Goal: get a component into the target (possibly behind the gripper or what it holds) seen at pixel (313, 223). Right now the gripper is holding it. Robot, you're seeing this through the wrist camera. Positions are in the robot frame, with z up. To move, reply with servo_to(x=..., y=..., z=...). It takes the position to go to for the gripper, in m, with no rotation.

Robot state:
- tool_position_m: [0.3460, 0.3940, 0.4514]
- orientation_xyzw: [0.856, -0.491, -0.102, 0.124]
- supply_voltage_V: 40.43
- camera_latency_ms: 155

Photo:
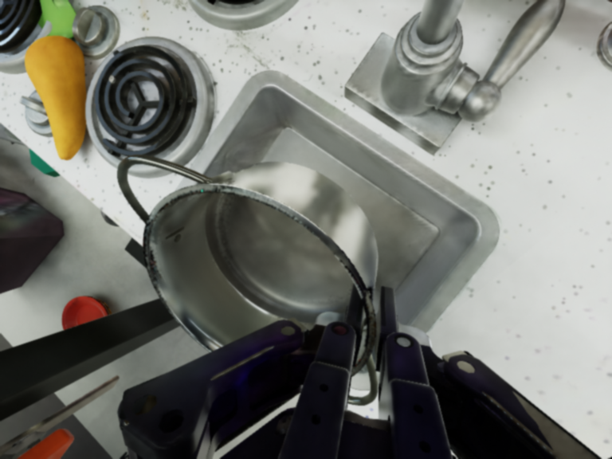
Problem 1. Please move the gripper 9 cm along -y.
servo_to(x=0.3460, y=0.3040, z=0.4514)
